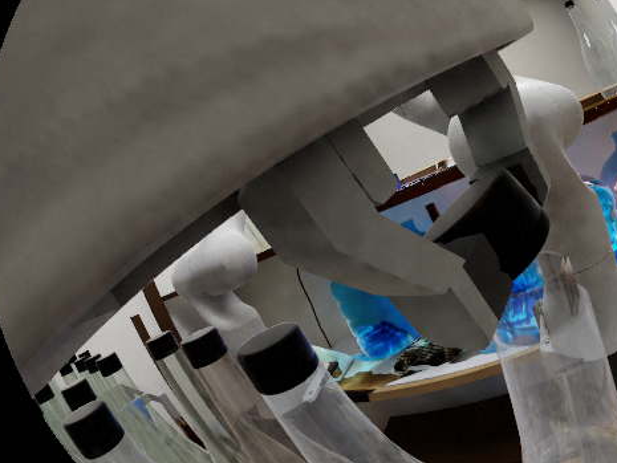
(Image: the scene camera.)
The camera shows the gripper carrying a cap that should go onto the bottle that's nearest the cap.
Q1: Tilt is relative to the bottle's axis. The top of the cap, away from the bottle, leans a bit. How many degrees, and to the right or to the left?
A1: 20.5° to the left
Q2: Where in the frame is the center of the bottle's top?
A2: (525, 272)
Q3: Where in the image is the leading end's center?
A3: (504, 254)
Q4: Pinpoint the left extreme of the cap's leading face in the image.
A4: (462, 289)
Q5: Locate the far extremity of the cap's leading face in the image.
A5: (497, 236)
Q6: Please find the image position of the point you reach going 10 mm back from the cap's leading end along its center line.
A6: (479, 228)
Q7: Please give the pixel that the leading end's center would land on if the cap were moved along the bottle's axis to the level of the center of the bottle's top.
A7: (513, 277)
